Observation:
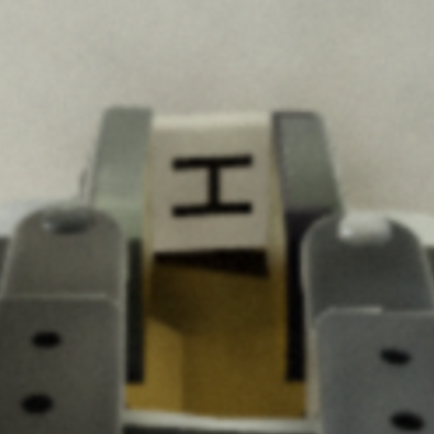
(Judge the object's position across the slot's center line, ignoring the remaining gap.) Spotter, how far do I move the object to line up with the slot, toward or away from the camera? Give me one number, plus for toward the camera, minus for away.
+3.0 mm
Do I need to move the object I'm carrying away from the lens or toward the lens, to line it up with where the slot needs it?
I need to move it toward the lens.
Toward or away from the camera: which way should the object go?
Toward the camera
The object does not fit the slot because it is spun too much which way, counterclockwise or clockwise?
counterclockwise
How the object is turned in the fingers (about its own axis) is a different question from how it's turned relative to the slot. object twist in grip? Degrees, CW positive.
-8.4°
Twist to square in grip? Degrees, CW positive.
+8.4°
